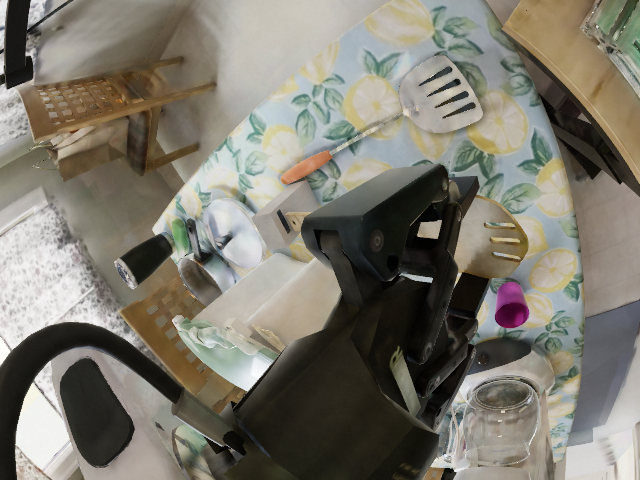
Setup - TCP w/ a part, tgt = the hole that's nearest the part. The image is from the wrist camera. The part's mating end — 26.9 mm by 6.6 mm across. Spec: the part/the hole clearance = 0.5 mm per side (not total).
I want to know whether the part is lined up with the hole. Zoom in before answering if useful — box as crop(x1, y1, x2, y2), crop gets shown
crop(240, 180, 340, 280)
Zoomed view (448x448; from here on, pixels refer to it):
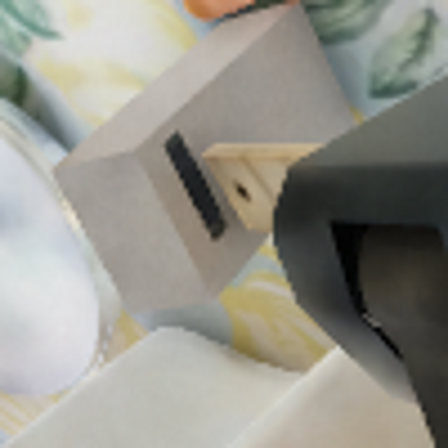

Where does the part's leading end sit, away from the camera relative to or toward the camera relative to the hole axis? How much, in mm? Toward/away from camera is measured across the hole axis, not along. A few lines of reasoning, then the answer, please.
Leading end at x=231, y=186, hole at x=196, y=186
Gap along the axis ≈ 6.2 mm
Pushed straight in, it lands at x=214, y=189
Its miss has a component of 17.1 px away from the camera
Scale that way ≈ 2.25 px/mm
Offset = 17.1 / 2.25 = 7.6 mm
=> Away, 7.6 mm

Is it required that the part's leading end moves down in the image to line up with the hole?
No

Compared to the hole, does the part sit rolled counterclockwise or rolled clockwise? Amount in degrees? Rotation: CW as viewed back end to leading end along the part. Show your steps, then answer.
Across its leading end, its midline runs from x=208, y=150 to x=253, y=222
Matched to the hole, that would run from x=210, y=149 to x=251, y=223
So it's rolled about 2° counterclockwise
=> Counterclockwise, 2°

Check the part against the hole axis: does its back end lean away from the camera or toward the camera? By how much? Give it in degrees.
Toward, 26°

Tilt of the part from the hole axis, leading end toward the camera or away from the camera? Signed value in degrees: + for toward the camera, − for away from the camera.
-26
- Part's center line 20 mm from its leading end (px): x=264, y=188
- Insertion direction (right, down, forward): [-0.82, 0.11, 0.56]
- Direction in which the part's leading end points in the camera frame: [-0.53, -0.09, 0.84]
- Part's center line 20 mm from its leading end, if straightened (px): x=286, y=175
